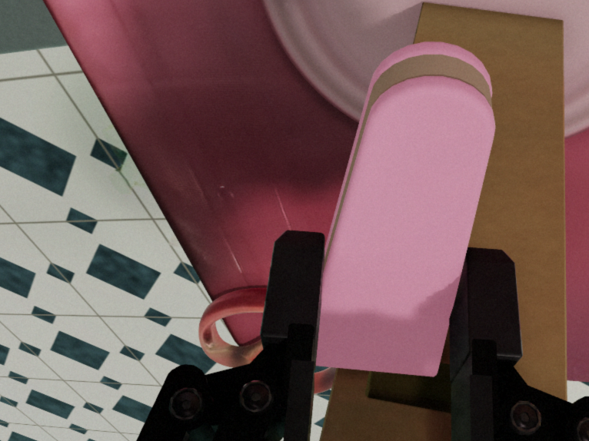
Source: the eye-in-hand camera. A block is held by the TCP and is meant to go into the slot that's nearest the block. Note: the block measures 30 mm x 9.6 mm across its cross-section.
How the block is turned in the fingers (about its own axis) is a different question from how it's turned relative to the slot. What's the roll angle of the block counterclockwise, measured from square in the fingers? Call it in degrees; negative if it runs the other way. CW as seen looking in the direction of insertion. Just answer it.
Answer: -1

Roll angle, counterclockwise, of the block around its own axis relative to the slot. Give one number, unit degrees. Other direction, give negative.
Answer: 8

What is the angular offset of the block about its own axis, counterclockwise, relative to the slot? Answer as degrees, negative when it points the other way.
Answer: 8

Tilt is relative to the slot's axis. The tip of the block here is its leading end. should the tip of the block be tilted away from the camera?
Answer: no

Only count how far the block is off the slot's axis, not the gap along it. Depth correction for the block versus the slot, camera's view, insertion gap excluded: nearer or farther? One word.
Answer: nearer

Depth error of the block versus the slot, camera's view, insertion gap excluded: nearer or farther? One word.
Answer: farther
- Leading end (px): (368, 352)
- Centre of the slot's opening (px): (440, 386)
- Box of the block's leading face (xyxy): [299, 326, 436, 379]
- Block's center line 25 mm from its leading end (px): (385, 294)
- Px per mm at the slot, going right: 4.6
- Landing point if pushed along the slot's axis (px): (367, 363)
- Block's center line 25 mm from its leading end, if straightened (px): (374, 286)
